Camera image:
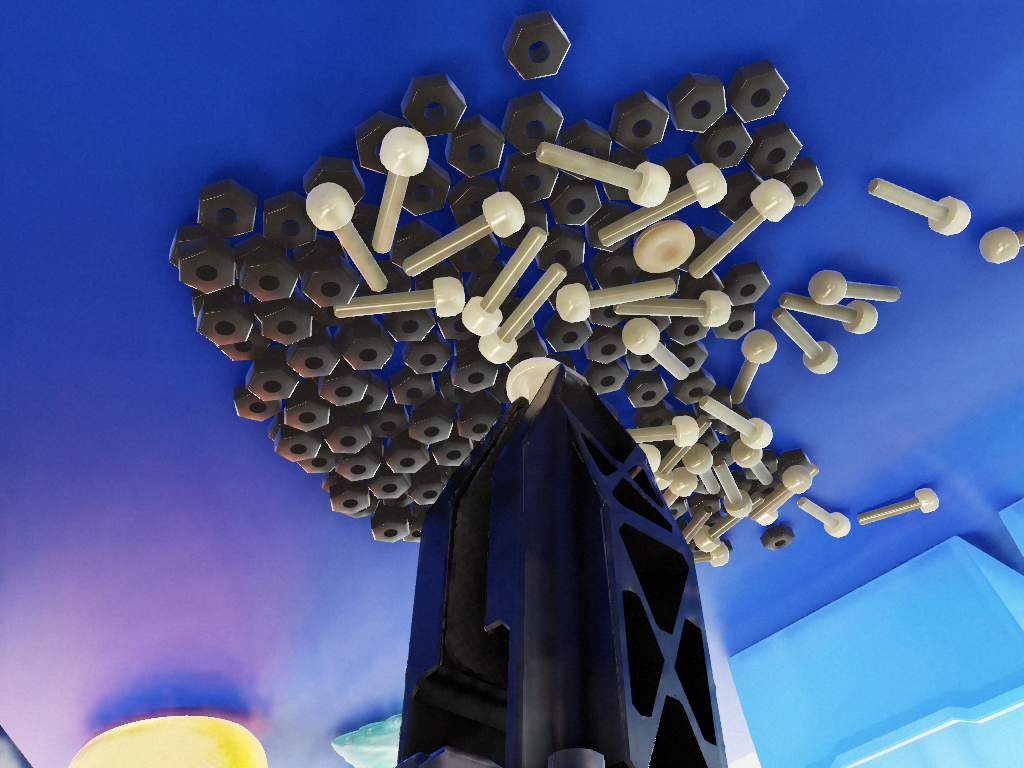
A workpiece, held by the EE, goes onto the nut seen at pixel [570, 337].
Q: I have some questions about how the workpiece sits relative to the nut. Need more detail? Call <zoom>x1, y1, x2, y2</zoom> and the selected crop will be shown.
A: <zoom>410, 260, 630, 480</zoom>
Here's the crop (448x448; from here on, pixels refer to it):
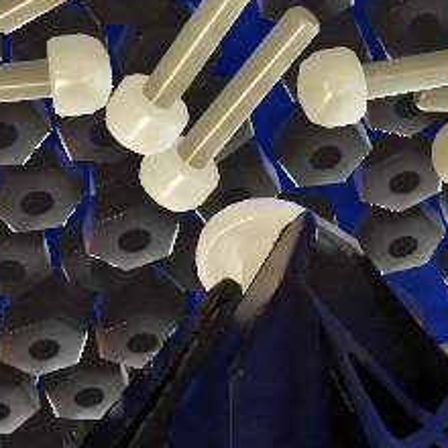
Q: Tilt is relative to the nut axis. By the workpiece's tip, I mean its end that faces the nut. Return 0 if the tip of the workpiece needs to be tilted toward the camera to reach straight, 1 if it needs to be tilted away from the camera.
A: 0
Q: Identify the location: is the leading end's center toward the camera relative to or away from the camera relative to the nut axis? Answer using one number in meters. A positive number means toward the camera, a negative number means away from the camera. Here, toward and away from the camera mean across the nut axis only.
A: -0.0011
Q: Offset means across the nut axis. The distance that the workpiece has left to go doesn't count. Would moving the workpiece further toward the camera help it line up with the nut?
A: Yes
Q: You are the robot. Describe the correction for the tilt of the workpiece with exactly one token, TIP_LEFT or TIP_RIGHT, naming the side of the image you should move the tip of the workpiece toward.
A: TIP_LEFT
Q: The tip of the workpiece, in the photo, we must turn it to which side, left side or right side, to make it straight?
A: left
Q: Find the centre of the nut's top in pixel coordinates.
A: [325, 157]
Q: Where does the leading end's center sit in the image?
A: [265, 251]
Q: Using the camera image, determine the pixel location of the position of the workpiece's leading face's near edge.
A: [250, 198]
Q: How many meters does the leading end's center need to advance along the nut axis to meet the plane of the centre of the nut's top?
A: 0.0072 m
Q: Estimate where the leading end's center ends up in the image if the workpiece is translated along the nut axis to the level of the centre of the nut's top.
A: [248, 191]
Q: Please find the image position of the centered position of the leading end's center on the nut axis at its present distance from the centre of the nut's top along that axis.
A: [346, 217]
